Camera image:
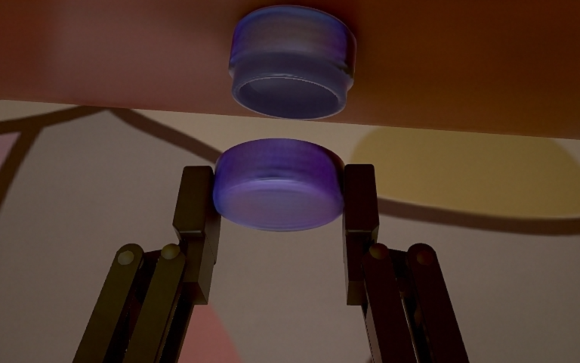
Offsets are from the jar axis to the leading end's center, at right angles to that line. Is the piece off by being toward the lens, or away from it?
Away from the lens, 4 mm.

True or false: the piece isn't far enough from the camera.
False

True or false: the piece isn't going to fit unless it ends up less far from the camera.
True

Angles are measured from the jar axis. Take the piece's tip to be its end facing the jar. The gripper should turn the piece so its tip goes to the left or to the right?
So the tip goes to the right.

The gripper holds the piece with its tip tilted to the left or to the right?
The tip is tilted to the left.

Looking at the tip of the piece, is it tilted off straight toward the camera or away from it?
Away

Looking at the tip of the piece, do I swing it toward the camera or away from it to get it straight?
Toward
